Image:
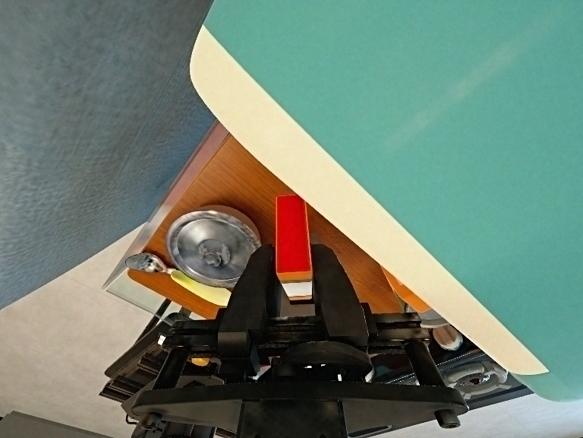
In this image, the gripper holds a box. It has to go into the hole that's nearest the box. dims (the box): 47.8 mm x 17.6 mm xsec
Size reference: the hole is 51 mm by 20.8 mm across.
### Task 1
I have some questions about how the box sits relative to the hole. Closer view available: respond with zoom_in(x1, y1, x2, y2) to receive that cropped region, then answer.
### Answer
zoom_in(220, 210, 370, 360)
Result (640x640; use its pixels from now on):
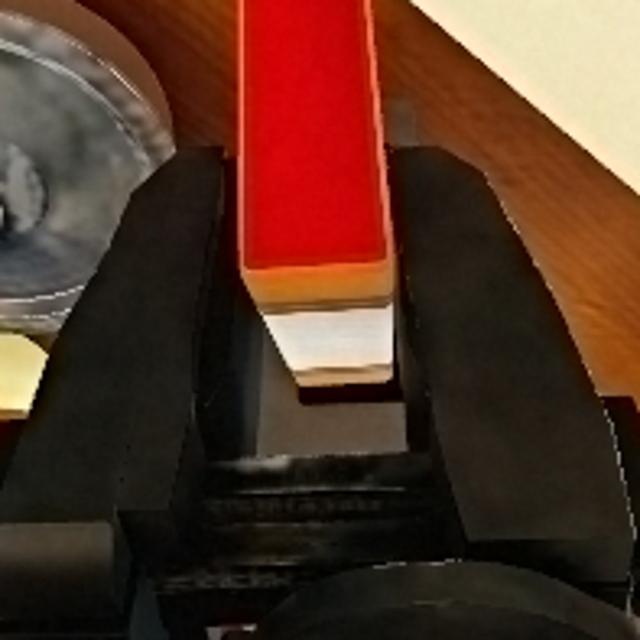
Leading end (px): (337, 256)
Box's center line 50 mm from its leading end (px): (319, 155)
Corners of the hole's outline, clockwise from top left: (293, 147), (391, 142), (411, 401), (297, 405)
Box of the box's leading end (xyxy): [290, 143, 393, 387]
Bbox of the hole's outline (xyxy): [293, 142, 411, 405]
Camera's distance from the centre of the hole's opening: 17.5 cm
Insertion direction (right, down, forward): [0.09, 0.51, 0.86]
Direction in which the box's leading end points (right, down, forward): [0.08, 0.52, 0.85]
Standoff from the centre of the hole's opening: 0.4 mm
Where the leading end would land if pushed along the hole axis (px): (337, 257)
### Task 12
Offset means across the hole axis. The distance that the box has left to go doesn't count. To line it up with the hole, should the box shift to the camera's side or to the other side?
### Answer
the camera's side
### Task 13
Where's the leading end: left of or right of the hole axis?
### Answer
Left
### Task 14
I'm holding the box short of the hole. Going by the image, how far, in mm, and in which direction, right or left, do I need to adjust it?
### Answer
1.8 mm, right
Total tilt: 1°
